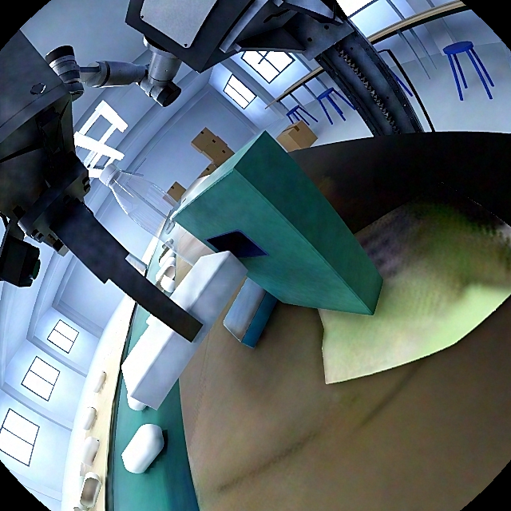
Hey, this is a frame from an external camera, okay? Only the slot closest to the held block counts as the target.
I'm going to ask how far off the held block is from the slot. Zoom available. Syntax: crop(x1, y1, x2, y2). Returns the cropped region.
crop(50, 130, 330, 410)
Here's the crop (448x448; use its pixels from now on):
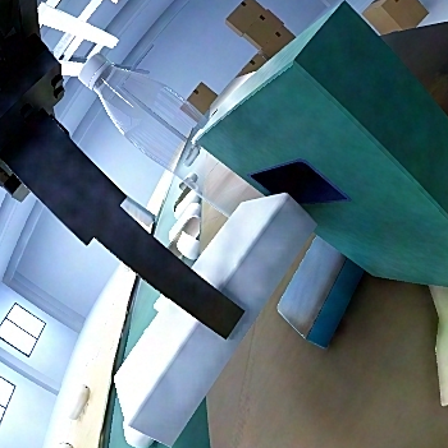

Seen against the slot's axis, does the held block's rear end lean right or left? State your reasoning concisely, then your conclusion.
Leading end at [276, 210]
50 mm back along its center line: [210, 302]
If it were straight, that would be at [219, 308]
The difference has a component of 10.3 px left
At about 2.44 px/mm, that's 10.3 / 2.44 = 4.2 mm
Its rear end leans asin(4.2 / 50) = 5° that way, so its leading end points right
Answer: Left

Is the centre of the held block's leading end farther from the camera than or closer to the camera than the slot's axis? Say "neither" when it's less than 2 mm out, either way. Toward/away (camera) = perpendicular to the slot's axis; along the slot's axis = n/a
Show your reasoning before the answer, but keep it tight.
Leading end at [276, 210], slot at [292, 186]
Gap along the axis ≈ 8.2 mm
Pushed straight in, it lands at [285, 195]
Its miss has a component of 11.5 px farther from the camera
Scale that way ≈ 0.75 px/mm
Offset = 11.5 / 0.75 = 15.3 mm
Answer: Farther

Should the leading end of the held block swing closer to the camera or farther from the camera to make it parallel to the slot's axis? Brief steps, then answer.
If it were straight, the held block would be seen about 75° from end-on
It's seen about 68° from end-on
Its rear end leans 75 - 68 = 7° closer to the camera, so its leading end points farther from the camera
Answer: Closer

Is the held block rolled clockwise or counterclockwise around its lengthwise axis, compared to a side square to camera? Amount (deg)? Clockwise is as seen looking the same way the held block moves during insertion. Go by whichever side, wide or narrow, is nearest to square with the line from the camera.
20° clockwise

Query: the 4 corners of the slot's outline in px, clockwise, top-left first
[249, 175], [302, 160], [347, 199], [286, 204]

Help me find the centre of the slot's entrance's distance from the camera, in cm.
14.9 cm

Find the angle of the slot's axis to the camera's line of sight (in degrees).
70

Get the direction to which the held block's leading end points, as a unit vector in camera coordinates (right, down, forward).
[0.49, -0.74, 0.47]

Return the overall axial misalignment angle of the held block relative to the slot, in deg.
9
